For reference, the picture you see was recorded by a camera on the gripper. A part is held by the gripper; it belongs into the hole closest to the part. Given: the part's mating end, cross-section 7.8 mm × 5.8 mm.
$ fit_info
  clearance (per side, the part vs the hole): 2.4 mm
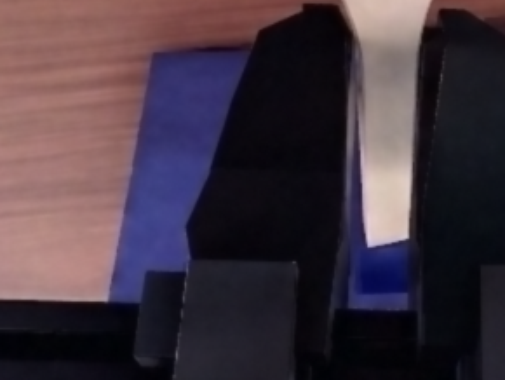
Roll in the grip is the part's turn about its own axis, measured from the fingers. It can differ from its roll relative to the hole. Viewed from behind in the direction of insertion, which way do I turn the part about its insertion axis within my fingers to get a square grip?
Clockwise

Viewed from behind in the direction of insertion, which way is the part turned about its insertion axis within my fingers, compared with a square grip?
Anticlockwise

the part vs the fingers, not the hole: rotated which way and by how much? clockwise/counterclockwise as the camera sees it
counterclockwise, 10.5°

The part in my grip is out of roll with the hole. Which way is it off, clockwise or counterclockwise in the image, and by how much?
Counterclockwise, by 7.6°.

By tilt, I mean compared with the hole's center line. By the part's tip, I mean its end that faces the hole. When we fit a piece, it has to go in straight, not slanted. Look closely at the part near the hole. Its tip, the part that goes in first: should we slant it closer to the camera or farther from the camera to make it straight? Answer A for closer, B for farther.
A
